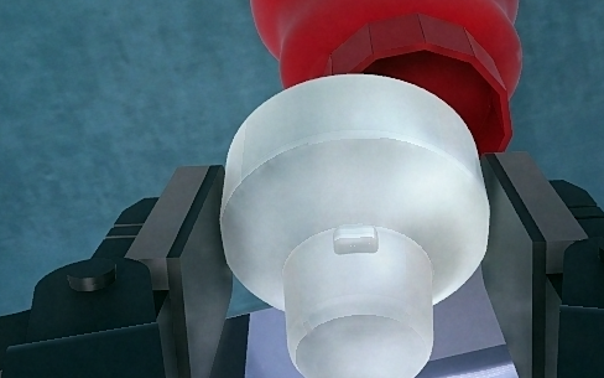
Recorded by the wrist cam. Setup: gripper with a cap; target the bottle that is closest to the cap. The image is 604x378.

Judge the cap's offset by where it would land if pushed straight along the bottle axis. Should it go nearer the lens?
No
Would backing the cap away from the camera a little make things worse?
No
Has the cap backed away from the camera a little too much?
No
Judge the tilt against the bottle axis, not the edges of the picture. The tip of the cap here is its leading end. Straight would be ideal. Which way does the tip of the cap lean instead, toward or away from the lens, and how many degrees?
Toward the lens, 9°
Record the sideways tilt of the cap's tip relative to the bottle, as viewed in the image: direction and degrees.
Right, 2°
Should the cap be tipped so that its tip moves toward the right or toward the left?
Its tip should move toward the left.
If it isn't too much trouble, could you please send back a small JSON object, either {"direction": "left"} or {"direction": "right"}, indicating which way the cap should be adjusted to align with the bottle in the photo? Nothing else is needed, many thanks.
{"direction": "right"}
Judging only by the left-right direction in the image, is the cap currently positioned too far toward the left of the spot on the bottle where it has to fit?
Yes
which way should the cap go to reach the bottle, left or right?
right
